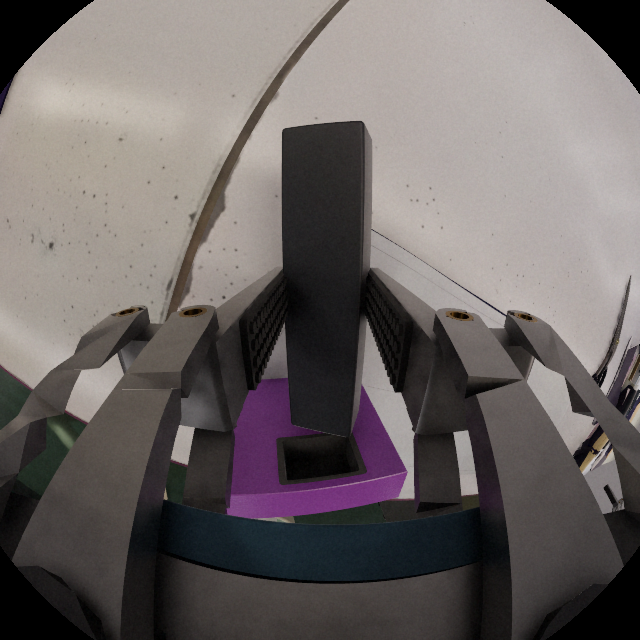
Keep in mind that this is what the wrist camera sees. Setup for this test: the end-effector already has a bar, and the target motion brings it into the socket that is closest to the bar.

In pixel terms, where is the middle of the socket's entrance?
(319,455)
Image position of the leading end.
(326,418)
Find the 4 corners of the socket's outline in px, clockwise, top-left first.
(282,440), (346,433), (360,470), (285,480)
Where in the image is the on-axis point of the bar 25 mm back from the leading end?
(326,384)
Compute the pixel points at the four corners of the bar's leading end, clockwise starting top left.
(306,400), (359,410), (349,438), (290,425)
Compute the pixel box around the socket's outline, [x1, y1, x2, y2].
[282, 433, 360, 480]
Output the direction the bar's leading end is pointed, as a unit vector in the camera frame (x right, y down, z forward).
[0.00, 0.93, 0.36]
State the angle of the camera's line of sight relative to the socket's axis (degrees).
39.6 deg
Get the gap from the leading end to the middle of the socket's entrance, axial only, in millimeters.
12.6 mm
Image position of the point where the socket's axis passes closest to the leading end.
(318,441)
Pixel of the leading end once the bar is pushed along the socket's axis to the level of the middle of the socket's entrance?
(325,432)
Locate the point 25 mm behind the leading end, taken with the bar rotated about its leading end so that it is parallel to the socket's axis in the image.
(326,384)
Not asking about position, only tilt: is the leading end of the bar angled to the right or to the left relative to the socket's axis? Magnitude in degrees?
Left, 0.5 deg
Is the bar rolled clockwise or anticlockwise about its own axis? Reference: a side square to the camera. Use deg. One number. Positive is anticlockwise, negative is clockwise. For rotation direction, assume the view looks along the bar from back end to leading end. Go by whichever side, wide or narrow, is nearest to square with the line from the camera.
-16.2
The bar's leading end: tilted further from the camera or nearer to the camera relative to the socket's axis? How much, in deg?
Nearer, 0.7 deg
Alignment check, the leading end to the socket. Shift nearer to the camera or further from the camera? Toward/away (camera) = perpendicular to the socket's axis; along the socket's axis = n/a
Nearer
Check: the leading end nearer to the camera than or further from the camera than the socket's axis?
Further
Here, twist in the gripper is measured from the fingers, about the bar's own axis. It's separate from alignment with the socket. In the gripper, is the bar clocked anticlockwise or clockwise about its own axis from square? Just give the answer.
Clockwise
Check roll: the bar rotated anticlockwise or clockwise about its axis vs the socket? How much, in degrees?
Clockwise, 27.6 deg
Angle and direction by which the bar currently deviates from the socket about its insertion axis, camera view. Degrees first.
27.6° clockwise
